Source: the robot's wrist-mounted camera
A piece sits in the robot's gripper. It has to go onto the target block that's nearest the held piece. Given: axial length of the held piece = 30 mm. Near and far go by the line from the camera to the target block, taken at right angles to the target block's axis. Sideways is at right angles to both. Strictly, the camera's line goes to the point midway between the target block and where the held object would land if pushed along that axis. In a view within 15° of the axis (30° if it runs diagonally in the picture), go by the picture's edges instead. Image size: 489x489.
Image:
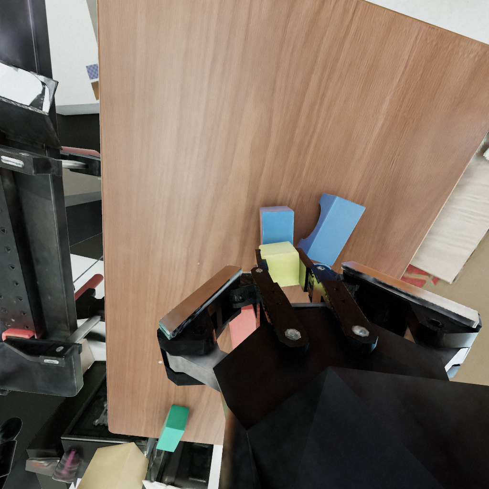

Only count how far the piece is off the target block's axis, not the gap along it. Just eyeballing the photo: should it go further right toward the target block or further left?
It should go further right.

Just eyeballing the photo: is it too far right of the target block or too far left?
It's too far left.

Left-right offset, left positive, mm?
6.9 mm

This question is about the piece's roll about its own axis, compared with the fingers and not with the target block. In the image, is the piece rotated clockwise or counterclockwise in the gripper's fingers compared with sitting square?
counterclockwise

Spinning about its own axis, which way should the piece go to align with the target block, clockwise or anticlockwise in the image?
It should go clockwise.

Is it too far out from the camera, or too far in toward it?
Too far out from the camera, 11.0 mm.

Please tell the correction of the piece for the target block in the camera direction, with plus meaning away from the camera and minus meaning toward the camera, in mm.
-11.0 mm

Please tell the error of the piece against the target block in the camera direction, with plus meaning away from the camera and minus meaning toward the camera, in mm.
+11.0 mm

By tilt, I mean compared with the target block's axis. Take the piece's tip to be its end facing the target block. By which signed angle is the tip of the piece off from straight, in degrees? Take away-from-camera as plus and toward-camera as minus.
+3°

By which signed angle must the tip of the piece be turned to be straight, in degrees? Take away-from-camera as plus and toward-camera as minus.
-3°

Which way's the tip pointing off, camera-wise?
Away from the camera.
